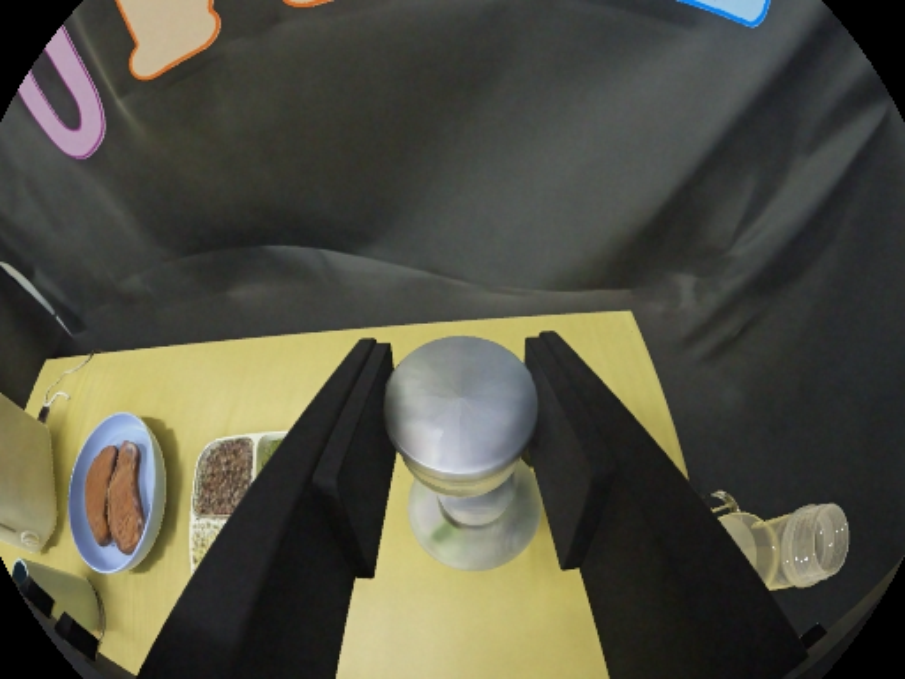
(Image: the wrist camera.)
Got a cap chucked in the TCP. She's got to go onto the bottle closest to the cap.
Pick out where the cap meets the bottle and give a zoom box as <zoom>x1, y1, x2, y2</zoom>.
<zoom>310, 350, 540, 580</zoom>
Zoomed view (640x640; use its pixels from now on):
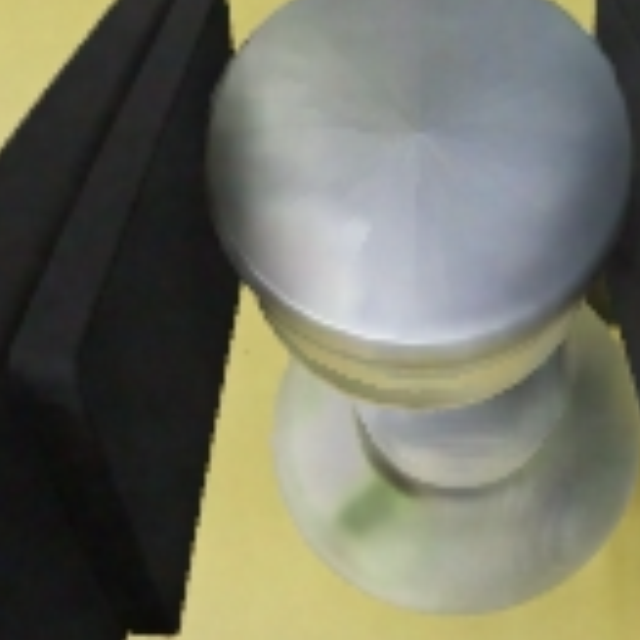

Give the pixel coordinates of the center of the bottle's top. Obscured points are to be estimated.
(460, 354)

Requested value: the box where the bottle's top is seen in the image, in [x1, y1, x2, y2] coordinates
[343, 246, 576, 468]

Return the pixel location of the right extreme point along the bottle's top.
(578, 349)

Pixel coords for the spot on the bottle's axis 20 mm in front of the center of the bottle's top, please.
(462, 306)

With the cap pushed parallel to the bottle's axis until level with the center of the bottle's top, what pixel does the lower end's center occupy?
(428, 340)

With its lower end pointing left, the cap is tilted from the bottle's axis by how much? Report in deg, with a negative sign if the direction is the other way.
1.4

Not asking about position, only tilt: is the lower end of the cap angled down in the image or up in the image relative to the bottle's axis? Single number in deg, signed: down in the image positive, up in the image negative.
-1.2

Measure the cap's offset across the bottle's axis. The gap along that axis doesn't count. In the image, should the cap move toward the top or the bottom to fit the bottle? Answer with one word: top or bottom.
bottom

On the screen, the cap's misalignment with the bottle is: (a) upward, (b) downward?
(a) upward

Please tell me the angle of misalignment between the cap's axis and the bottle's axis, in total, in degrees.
1.8°
